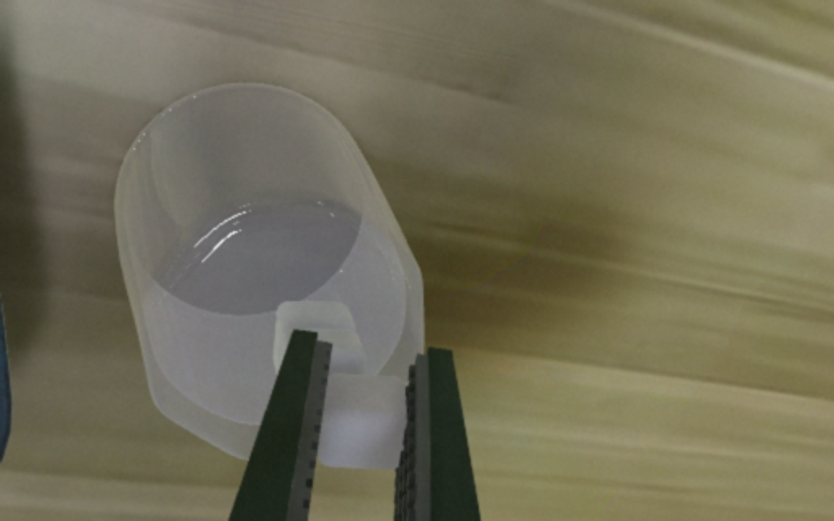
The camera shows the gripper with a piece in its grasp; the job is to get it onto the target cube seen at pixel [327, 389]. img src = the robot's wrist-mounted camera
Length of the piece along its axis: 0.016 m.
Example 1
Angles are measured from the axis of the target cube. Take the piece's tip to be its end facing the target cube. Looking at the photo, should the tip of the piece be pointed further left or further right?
It should be pointed further left.
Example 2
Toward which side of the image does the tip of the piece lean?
Right
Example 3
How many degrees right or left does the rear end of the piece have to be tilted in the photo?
14° right.
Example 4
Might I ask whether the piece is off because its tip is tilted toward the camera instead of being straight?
No
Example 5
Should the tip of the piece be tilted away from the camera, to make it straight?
No
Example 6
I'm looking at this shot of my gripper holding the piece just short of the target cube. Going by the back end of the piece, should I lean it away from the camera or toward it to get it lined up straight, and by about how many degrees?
Away from the camera, 5°
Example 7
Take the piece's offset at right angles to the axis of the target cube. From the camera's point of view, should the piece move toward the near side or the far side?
Toward the near side.
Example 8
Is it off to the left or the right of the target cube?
right
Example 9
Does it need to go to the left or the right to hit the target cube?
left
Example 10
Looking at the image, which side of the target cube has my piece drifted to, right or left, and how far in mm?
Right, 6 mm
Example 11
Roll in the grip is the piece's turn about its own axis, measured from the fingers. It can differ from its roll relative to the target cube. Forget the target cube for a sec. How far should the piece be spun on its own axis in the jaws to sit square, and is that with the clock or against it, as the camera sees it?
5 degrees with the clock
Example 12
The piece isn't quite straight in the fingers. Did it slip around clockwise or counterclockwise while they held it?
It slipped around counterclockwise, 5 degrees.
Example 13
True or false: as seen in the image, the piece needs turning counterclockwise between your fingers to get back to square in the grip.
False
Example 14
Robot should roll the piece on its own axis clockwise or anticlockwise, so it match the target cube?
clockwise
